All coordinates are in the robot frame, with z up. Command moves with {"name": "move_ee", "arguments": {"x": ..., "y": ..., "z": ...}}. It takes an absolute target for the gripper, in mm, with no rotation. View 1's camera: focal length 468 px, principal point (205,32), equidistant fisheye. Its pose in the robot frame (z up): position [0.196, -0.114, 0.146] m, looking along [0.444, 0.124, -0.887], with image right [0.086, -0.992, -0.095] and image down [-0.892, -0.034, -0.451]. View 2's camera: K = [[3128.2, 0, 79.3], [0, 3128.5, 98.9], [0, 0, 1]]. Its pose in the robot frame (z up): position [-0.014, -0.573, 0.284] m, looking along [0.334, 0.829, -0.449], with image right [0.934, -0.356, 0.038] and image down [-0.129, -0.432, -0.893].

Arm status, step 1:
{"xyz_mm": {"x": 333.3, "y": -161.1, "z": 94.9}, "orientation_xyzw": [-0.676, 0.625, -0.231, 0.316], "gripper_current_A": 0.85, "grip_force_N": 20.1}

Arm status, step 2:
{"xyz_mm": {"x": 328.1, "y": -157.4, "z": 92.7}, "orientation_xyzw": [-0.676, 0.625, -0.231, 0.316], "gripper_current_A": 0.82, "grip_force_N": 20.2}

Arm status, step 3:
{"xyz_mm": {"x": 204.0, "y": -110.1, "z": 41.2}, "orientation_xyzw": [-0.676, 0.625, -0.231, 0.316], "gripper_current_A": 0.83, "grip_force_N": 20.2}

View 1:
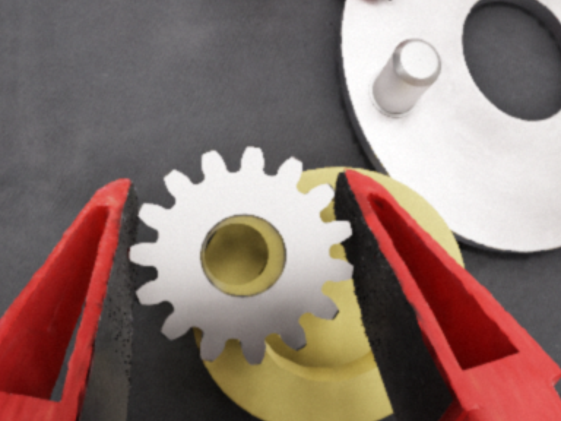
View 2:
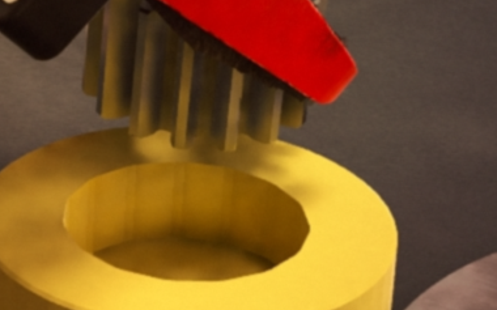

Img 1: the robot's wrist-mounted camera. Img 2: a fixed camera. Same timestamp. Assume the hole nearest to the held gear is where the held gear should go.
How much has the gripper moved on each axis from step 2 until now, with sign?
{"x": -124.1, "y": 47.3, "z": -51.5}
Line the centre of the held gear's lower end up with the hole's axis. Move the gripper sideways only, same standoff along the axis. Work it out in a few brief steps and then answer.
Now at {"x": 204.0, "y": -110.1, "z": 41.2}
Move by {"x": -12.5, "y": -26.0, "z": 0.0}
x: 204.0 - 12.5 = 191.5
y: -110.1 - 26.0 = -136.1
z: 41.2 + 0.0 = 41.2
Final answer: {"name": "move_ee", "arguments": {"x": 191.5, "y": -136.1, "z": 41.2}}
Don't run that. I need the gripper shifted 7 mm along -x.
{"name": "move_ee", "arguments": {"x": 197.0, "y": -110.1, "z": 41.2}}
